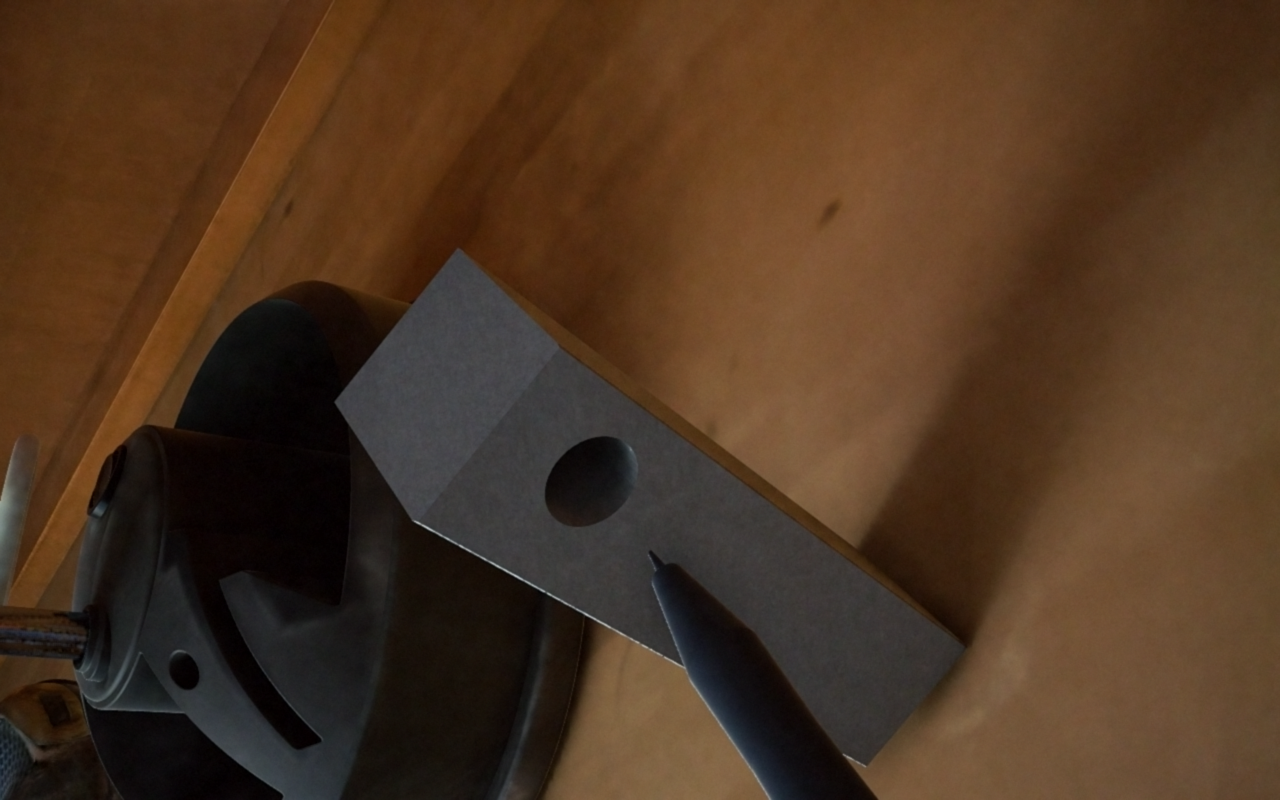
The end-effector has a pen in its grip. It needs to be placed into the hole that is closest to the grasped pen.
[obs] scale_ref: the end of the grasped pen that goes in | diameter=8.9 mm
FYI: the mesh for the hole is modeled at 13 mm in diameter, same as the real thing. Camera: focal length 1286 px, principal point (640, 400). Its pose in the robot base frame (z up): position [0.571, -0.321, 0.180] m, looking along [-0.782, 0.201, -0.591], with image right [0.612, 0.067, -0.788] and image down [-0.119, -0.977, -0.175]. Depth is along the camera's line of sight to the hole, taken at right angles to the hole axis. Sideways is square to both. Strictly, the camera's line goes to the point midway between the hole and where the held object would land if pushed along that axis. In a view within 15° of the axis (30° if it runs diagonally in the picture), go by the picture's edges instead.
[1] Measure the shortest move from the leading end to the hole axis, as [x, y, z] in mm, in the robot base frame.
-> [1.7, 2.6, 4.4]
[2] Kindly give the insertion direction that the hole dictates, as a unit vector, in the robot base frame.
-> [-0.83, 0.55, 0.00]
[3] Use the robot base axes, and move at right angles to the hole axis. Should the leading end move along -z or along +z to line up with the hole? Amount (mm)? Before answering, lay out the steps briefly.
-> Move right ≈ 0.5 mm, along [0.48, 0.72, -0.51]
Move farther from the camera ≈ -5.3 mm, along [-0.28, -0.42, -0.86]
z: 0.5 × -0.51 + -5.3 × -0.86 = 4.3 mm
Answer: +z, 4.3 mm
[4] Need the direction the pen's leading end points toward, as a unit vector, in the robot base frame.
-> [-0.79, 0.62, -0.04]
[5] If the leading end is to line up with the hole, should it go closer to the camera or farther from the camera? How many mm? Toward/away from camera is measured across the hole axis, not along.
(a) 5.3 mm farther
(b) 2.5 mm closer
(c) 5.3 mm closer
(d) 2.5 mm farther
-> c
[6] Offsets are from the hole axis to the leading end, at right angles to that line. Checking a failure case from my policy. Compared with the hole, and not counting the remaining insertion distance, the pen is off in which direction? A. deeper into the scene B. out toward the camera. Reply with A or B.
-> A
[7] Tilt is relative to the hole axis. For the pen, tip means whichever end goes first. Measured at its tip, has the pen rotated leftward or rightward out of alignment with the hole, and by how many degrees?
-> Rightward, 5°
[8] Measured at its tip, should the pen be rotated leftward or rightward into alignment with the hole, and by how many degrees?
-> Leftward, 5°
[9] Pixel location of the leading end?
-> (649, 551)
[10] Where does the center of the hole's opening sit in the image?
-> (592, 482)
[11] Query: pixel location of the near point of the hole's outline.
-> (565, 452)
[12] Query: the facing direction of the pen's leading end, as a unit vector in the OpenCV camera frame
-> [-0.41, -0.50, 0.76]
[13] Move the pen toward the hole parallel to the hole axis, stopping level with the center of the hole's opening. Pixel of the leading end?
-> (610, 507)
